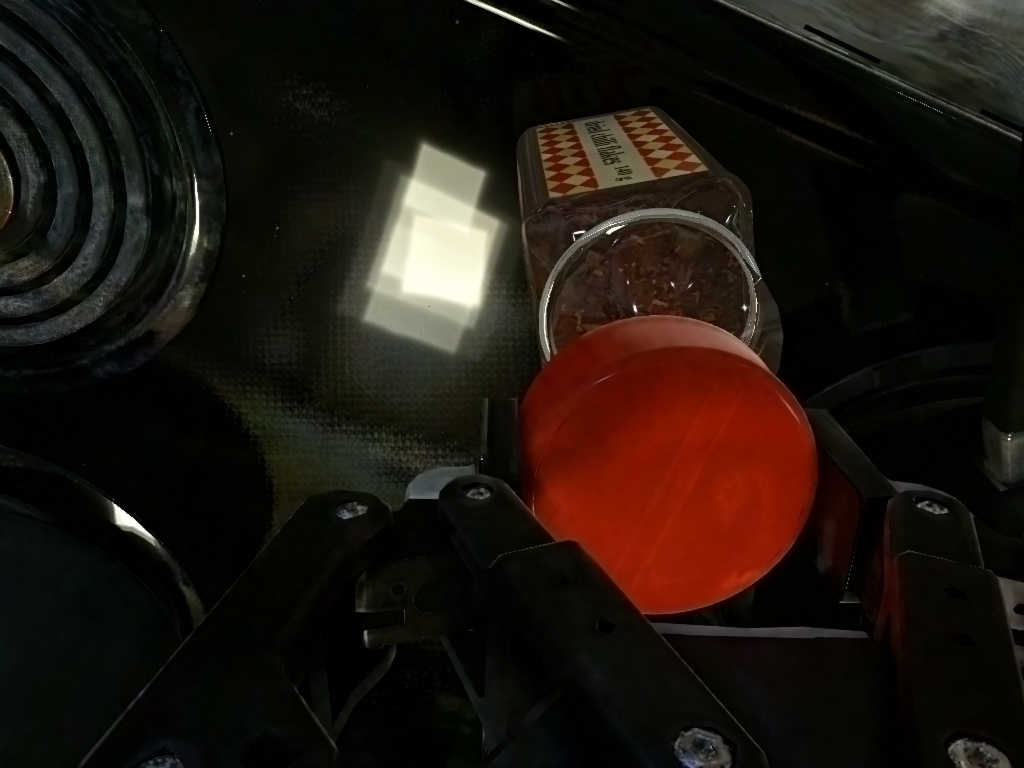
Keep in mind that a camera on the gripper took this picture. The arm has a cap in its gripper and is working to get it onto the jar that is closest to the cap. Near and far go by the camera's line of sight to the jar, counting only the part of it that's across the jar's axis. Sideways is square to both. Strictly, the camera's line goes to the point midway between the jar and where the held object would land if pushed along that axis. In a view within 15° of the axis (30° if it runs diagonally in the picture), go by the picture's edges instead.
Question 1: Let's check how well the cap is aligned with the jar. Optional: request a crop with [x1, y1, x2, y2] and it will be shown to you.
[380, 150, 830, 600]
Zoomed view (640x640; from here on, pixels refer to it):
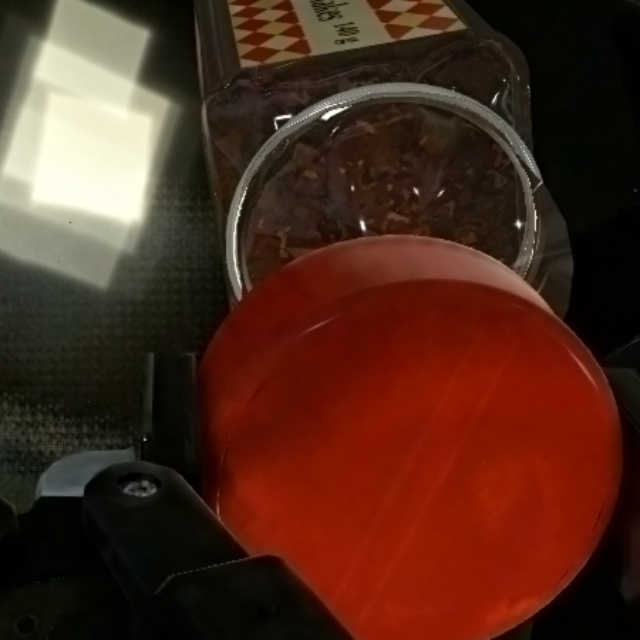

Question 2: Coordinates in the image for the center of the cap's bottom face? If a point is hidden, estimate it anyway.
(380, 417)

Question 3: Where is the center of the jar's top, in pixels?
(408, 293)

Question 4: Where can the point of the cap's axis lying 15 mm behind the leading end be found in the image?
(403, 464)

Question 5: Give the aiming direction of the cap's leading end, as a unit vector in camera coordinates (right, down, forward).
[-0.05, -0.35, 0.93]

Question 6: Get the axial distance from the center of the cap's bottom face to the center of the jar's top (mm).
15.9

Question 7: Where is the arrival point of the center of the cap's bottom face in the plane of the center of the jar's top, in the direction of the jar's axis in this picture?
(365, 364)

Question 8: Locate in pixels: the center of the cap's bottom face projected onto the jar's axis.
(427, 341)

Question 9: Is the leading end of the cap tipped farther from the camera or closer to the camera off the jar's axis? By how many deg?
5 deg farther

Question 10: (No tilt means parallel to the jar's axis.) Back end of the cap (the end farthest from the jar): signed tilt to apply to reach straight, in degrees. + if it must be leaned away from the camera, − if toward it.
5°

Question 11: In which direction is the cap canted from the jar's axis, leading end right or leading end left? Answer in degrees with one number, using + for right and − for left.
-5

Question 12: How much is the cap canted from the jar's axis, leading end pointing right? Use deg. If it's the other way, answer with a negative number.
-5

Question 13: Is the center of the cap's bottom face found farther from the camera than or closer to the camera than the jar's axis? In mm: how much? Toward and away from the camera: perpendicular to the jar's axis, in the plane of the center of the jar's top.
9.6 mm farther

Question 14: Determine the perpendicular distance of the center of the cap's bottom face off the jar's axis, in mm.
13.7
